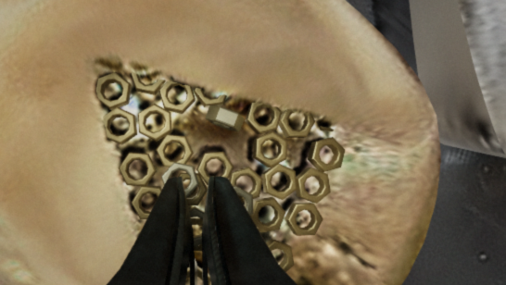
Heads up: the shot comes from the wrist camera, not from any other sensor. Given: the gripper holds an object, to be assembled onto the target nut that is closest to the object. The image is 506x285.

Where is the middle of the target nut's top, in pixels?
[195, 234]
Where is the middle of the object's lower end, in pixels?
[195, 225]
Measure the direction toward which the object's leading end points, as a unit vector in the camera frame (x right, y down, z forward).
[-0.03, 0.03, 1.00]
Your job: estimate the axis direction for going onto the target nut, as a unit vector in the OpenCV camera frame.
[-0.09, 0.02, 1.00]
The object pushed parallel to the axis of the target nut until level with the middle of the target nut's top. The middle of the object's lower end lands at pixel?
[194, 224]
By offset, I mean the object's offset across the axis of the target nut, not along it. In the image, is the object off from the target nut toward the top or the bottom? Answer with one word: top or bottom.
top
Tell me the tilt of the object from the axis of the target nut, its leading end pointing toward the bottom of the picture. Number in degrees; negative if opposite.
0
